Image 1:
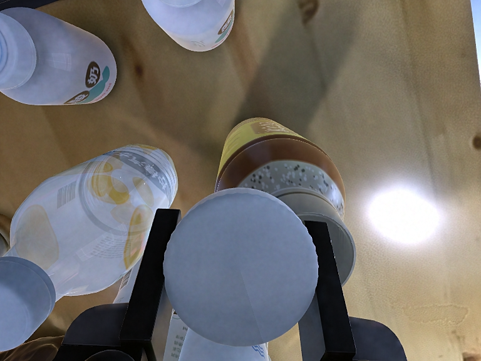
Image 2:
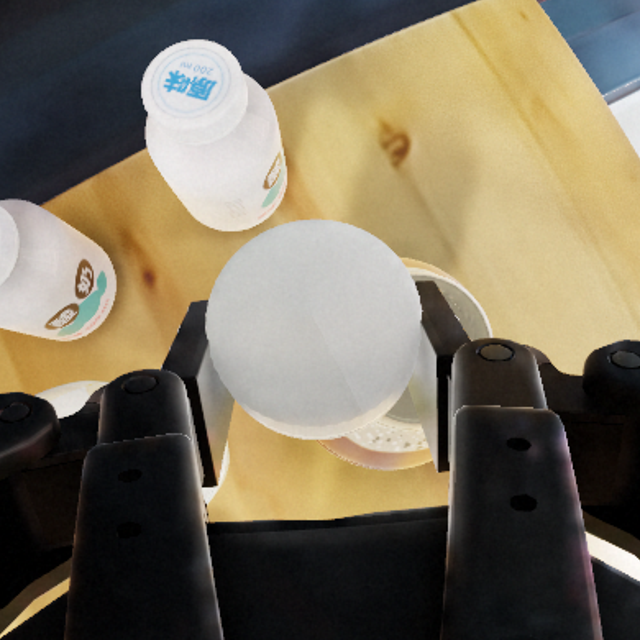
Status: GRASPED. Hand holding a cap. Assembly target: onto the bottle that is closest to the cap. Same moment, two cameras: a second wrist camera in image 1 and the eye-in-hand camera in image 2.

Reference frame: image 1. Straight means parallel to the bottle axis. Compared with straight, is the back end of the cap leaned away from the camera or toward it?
Toward the camera
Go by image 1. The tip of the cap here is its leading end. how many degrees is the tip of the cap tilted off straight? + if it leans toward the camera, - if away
-11°
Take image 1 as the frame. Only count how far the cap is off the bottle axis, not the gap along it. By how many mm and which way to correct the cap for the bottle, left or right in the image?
18.5 mm right
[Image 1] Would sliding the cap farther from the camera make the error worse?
No
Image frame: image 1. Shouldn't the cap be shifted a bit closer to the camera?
No
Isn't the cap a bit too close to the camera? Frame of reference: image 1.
Yes
